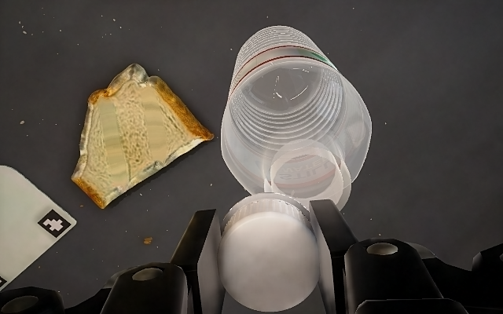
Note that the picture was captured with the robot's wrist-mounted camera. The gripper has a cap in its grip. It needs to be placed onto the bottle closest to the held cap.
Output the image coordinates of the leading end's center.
(268, 240)
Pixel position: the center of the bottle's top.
(307, 187)
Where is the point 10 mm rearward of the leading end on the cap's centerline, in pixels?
(269, 254)
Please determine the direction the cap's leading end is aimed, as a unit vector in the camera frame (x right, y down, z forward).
[0.03, -0.16, 0.99]
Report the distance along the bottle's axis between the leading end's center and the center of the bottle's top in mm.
20 mm
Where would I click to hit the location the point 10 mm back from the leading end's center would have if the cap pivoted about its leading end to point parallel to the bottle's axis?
(269, 262)
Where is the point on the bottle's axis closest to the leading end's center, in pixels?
(315, 219)
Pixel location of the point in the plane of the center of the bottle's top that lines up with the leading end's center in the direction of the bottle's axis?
(266, 206)
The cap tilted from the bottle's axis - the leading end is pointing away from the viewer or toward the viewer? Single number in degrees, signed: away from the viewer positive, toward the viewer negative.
13.3
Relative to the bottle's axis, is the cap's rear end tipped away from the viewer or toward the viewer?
Toward
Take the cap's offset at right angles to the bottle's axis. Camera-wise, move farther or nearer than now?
Nearer
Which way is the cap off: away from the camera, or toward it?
away
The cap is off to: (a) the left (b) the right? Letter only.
a
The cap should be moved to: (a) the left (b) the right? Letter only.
b
